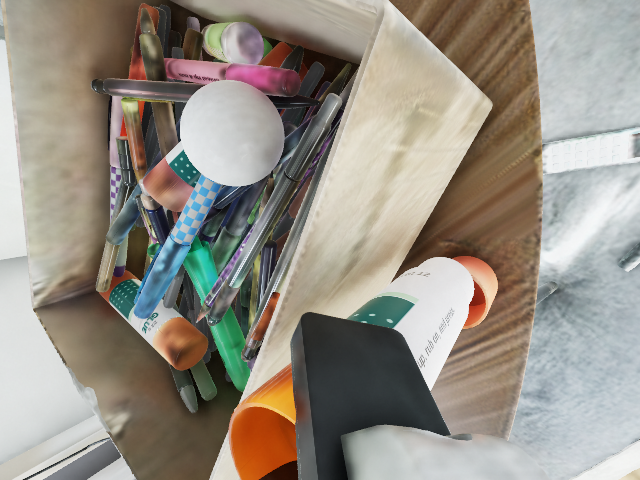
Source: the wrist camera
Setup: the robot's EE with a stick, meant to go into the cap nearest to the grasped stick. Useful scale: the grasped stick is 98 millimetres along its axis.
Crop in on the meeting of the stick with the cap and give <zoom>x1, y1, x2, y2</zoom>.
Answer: <zoom>360, 200, 540, 380</zoom>
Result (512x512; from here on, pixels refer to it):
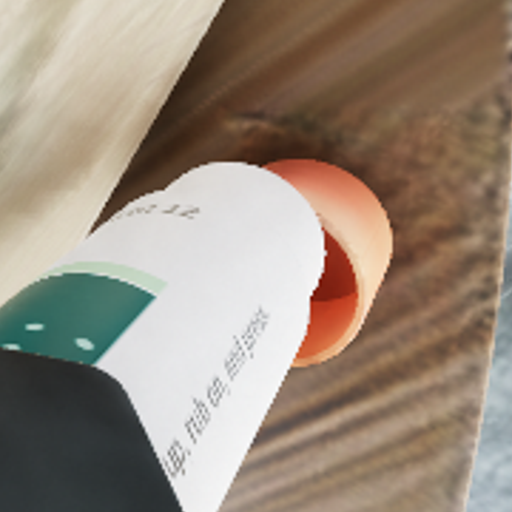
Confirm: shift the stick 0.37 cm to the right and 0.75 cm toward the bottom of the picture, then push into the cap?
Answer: Yes. It's already straight, so go ahead.
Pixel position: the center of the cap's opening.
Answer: (267, 282)
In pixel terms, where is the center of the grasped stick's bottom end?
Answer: (234, 242)
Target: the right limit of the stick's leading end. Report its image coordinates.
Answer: (324, 260)
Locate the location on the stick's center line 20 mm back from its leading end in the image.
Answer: (193, 292)
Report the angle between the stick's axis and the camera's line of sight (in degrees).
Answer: 24
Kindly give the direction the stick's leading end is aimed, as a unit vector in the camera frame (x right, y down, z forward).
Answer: [0.57, -0.20, 0.80]
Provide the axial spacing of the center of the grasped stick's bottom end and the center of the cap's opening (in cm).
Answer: 0.61
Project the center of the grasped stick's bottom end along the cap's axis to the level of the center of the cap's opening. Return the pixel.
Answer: (246, 229)
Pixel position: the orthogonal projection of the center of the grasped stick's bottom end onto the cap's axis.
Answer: (256, 297)
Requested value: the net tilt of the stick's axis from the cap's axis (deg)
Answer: 2
